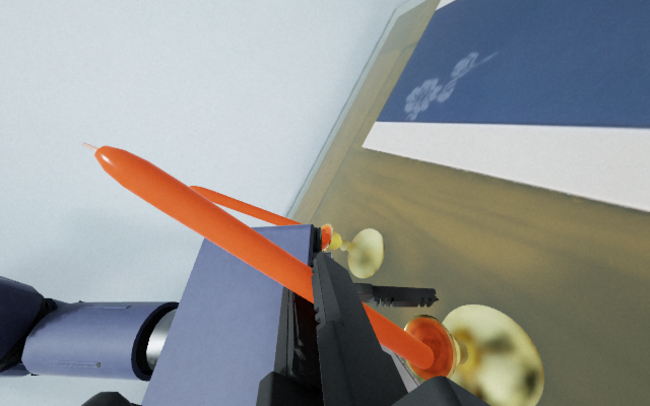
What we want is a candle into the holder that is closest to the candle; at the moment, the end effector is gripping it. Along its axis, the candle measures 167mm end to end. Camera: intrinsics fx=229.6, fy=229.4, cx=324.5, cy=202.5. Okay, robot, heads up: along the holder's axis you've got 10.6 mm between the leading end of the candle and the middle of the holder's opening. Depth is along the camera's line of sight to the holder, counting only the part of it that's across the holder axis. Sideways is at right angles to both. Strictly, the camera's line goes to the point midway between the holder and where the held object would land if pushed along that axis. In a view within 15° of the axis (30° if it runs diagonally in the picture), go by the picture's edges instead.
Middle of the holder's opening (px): (425, 347)
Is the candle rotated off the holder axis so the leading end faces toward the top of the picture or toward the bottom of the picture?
Down
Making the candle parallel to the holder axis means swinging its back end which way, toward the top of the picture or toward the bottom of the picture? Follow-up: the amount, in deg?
Down, 15 degrees
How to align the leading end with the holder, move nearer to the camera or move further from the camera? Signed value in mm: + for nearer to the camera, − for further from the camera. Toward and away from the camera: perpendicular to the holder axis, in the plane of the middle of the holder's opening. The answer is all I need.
-5.6
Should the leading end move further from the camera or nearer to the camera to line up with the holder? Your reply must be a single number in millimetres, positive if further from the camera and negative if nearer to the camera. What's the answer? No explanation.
5.6
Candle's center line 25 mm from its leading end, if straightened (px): (393, 354)
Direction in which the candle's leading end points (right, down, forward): [0.71, 0.60, 0.36]
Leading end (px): (424, 357)
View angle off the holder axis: 34 degrees
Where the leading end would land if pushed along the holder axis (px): (436, 358)
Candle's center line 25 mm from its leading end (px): (396, 339)
